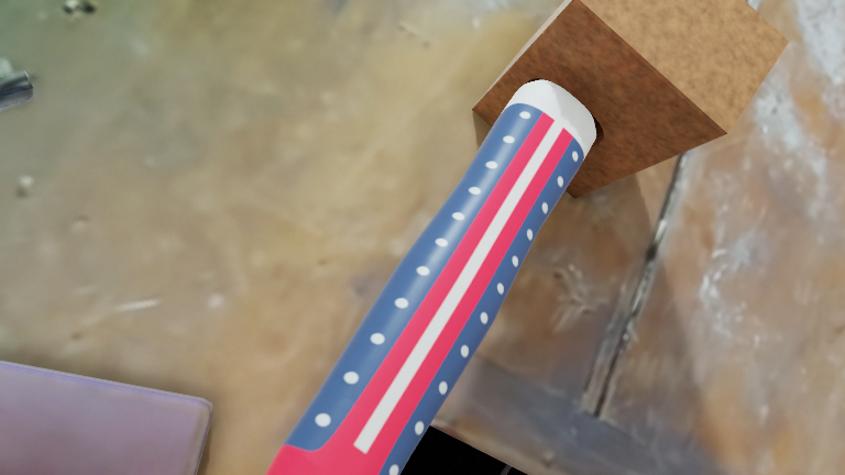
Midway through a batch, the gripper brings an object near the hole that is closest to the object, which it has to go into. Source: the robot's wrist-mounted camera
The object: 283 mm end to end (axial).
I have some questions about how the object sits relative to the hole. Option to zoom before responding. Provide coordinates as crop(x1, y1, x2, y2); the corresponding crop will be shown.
crop(290, 0, 740, 450)
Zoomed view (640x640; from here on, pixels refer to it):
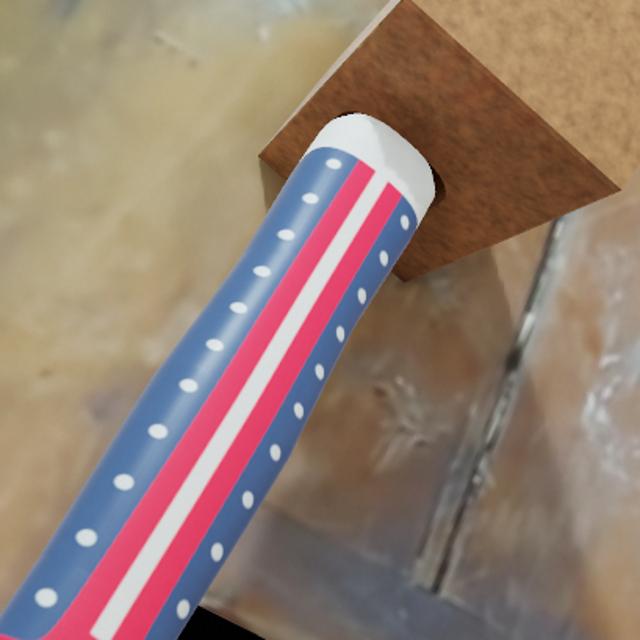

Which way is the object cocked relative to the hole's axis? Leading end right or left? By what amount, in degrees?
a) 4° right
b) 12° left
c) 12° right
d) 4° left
d

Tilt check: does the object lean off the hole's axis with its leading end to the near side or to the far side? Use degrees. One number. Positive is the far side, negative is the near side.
15

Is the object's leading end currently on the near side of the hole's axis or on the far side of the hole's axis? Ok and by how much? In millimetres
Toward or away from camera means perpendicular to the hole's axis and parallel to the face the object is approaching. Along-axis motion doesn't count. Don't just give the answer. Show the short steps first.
Leading end at [382, 155], hole at [385, 162]
Gap along the axis ≈ 9.8 mm
Pushed straight in, it lands at [405, 126]
Its miss has a component of 40.8 px to the near side
Scale that way ≈ 2.19 px/mm
Offset = 40.8 / 2.19 = 18.6 mm
So: Near side, 18.6 mm
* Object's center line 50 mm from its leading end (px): [290, 300]
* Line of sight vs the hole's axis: 59°
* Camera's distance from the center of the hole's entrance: 24.7 cm
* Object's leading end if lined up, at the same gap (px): [364, 189]
